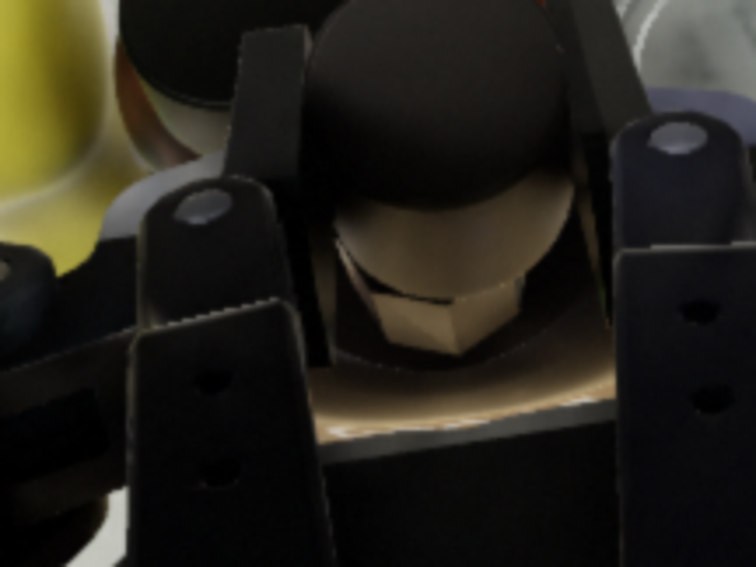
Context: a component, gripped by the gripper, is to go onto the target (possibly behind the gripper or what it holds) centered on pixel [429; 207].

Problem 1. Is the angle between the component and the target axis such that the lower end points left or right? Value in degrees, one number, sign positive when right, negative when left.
-1
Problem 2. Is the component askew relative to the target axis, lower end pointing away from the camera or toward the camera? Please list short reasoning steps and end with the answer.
If it were straight, the component would be seen about 21° from end-on
It's seen about 25° from end-on
Its tail end leans 25 - 21 = 4° away from the camera, so its lower end points toward the camera
Answer: toward
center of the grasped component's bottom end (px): (450, 177)
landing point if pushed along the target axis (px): (455, 203)
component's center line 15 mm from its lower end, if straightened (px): (441, 129)
